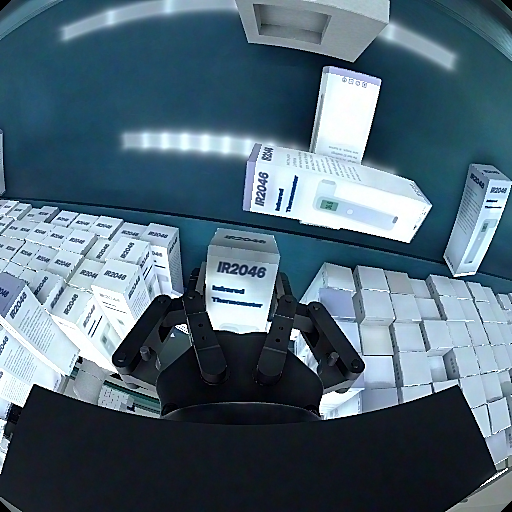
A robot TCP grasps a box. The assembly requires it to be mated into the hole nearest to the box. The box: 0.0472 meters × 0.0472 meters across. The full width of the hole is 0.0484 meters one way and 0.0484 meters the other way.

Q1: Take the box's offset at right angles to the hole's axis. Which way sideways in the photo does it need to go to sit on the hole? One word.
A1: right
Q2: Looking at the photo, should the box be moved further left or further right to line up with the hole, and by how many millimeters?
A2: Further right, 5.7 mm
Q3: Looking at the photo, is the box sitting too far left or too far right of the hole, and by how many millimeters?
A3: Too far left, 5.7 mm
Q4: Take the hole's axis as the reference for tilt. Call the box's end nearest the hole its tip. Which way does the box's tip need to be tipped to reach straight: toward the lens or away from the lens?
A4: Toward the lens, by 4°.
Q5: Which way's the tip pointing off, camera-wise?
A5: Away from the camera.
